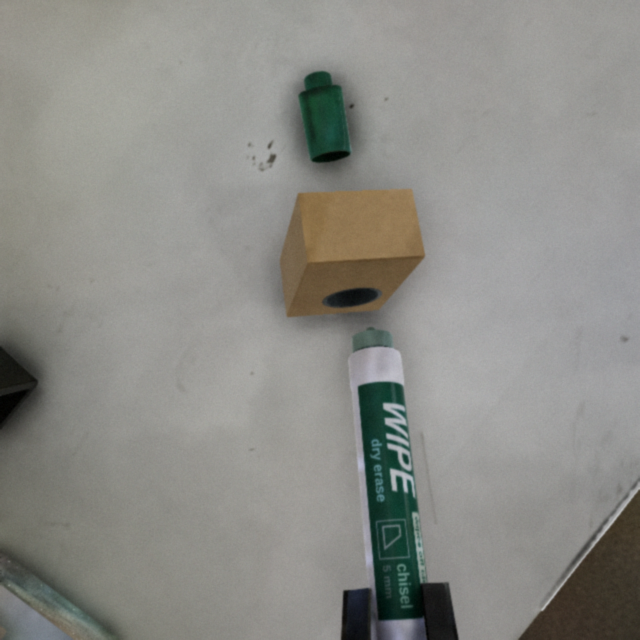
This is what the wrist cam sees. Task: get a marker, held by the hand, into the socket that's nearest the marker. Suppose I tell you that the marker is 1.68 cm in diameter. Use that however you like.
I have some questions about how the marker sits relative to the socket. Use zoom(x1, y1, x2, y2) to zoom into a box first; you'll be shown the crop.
zoom(210, 260, 480, 530)
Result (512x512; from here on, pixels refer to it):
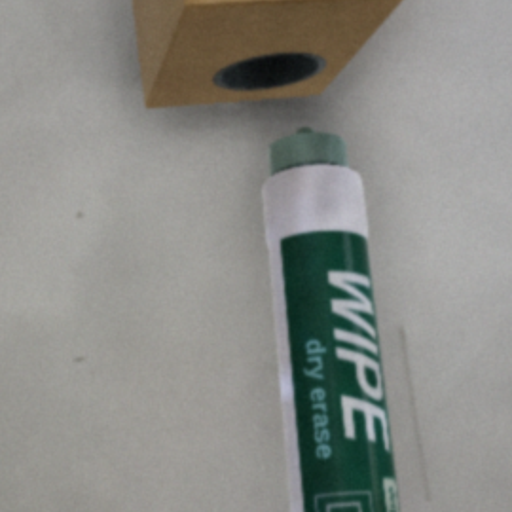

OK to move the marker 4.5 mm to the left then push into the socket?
No. Tilt the marker's tail end 3 degrees to the right and 9 degrees away from the viewer, pivoting on its leading end. Then make that move, and slide it straight in.
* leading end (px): [304, 127]
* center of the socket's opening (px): [269, 72]
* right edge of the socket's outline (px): [318, 64]
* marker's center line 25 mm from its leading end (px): [319, 267]
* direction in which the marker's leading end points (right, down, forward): [-0.06, -0.91, 0.42]
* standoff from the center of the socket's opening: 10.7 mm
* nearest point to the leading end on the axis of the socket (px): [278, 131]
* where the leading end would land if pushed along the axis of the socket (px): [294, 68]
